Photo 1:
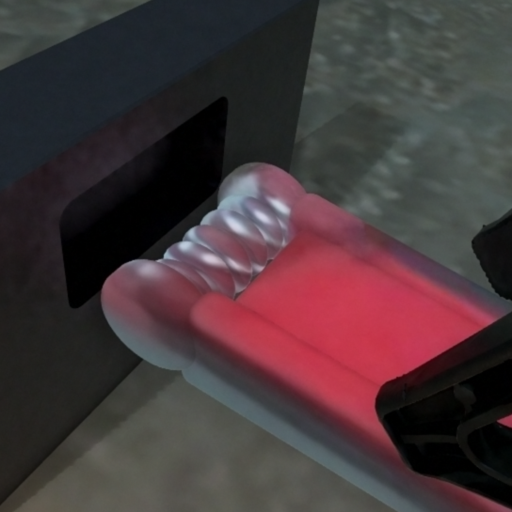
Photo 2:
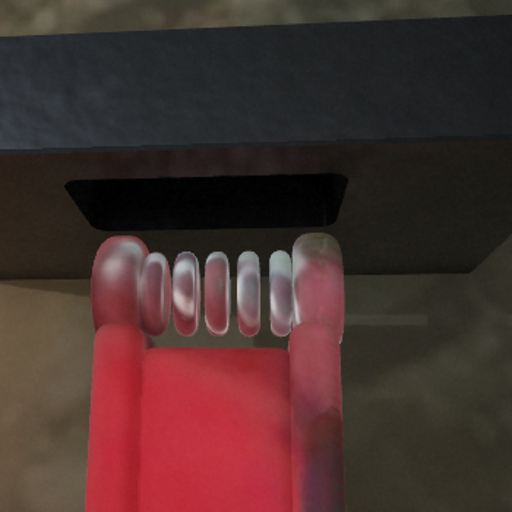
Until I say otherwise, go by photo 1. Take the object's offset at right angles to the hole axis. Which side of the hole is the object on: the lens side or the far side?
the far side
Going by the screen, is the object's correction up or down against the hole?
The correction is up on the screen.
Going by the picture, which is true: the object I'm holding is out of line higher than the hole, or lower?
lower
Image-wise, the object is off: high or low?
Low
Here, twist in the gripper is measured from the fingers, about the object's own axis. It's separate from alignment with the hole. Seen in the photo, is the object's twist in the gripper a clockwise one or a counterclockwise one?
It's a counterclockwise twist.
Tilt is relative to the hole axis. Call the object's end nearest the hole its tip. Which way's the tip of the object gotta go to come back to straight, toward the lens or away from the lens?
Away
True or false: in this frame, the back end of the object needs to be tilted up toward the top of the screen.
True
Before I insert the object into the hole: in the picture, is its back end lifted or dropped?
Dropped
